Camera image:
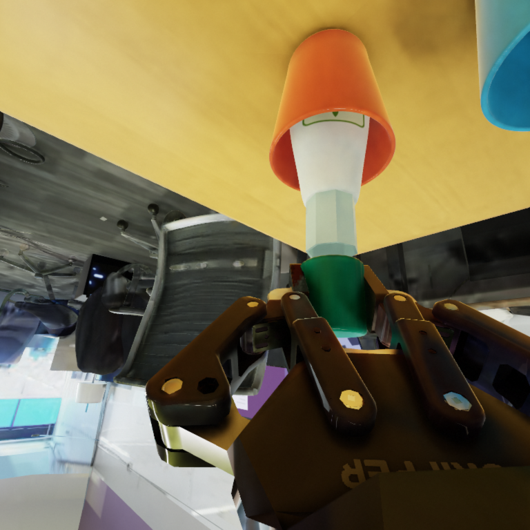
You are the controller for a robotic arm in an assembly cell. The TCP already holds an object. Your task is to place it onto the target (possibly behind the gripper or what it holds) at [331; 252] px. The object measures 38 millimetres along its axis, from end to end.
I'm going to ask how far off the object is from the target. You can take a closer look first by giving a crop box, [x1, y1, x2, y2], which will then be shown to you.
[250, 240, 390, 380]
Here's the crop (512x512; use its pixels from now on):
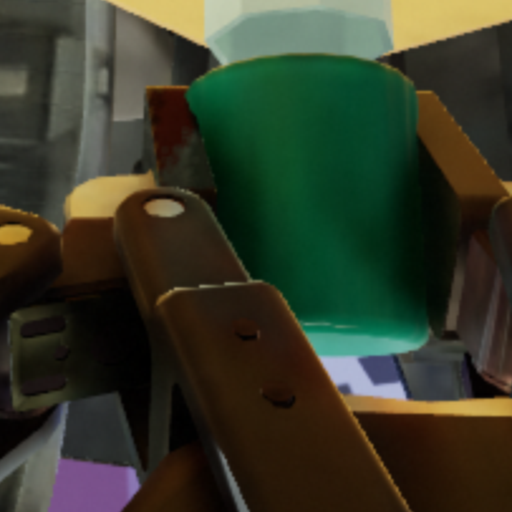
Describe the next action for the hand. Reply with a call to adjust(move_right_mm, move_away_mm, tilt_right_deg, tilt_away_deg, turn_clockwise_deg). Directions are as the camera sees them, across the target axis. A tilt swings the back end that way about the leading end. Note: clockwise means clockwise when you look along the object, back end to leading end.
adjust(0.4, -0.5, 0, -1, 0)
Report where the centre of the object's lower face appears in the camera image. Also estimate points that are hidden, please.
(297, 90)
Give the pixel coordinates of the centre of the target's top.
(298, 45)
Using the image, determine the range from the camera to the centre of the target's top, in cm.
16.8 cm
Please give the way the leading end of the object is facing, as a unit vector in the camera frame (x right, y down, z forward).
[0.05, -0.94, 0.34]
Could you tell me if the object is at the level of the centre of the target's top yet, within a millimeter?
No
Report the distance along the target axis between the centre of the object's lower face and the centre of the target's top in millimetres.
7.3 mm
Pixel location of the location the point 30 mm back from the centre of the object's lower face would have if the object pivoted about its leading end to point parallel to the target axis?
(303, 286)
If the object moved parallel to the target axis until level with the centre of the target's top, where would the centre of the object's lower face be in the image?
(296, 46)
